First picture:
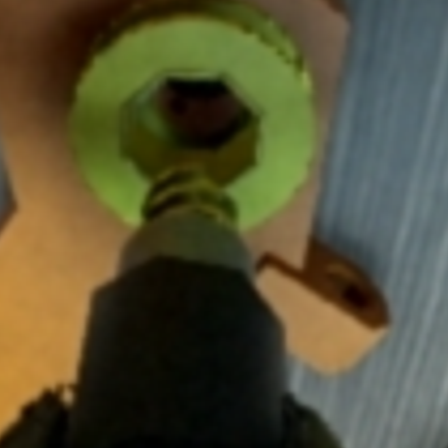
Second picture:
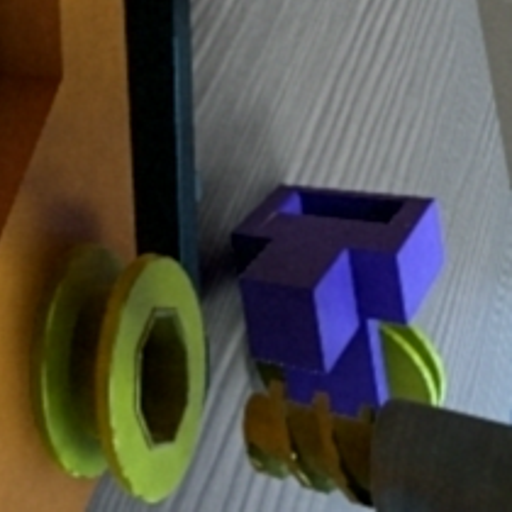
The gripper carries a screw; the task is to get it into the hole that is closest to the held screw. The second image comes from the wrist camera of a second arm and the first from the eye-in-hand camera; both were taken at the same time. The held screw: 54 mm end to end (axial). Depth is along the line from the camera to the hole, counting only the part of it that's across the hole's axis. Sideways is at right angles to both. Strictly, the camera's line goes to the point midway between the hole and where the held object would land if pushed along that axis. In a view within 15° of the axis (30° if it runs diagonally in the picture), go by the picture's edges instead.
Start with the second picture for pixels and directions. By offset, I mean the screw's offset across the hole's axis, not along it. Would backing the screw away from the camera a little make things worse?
No
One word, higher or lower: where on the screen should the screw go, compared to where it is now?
higher
